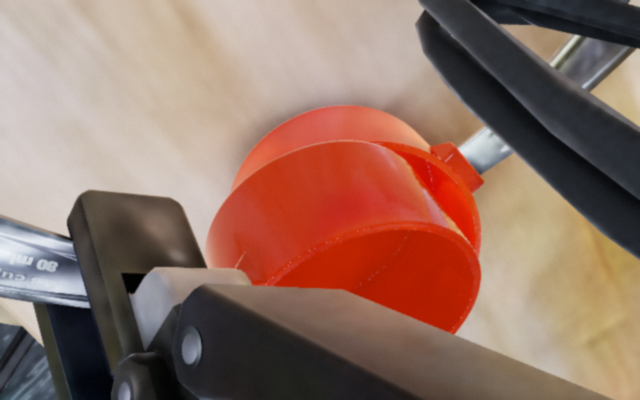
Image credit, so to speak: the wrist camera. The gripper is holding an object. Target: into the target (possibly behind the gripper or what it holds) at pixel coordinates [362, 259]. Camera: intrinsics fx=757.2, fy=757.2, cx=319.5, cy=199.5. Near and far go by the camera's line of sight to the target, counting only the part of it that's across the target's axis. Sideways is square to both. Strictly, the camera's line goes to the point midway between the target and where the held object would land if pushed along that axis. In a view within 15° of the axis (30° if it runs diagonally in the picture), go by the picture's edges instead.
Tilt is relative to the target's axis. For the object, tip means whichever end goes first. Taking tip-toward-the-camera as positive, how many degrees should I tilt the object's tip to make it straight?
-17 degrees
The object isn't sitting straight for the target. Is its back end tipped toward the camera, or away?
Away
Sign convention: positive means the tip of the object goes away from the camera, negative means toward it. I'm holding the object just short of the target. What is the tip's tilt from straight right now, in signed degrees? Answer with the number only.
-17
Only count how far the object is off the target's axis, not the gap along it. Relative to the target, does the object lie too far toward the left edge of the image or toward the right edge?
It lies too far toward the left edge.
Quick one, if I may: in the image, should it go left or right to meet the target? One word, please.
right
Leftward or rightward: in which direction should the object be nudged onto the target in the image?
Rightward
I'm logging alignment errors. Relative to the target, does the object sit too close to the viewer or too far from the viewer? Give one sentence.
It sits too close to the viewer.
